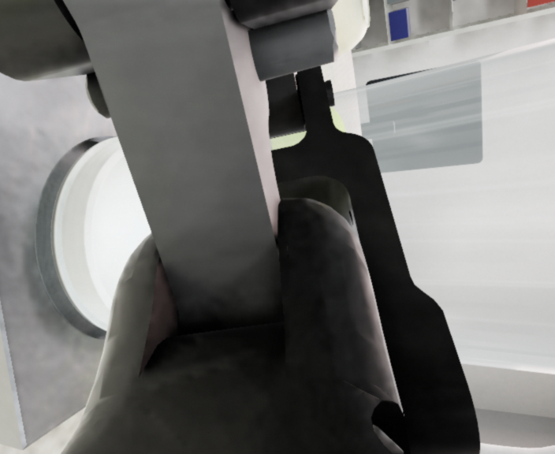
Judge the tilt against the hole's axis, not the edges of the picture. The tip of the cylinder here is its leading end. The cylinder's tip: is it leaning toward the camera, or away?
away
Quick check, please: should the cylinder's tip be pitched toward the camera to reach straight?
Yes
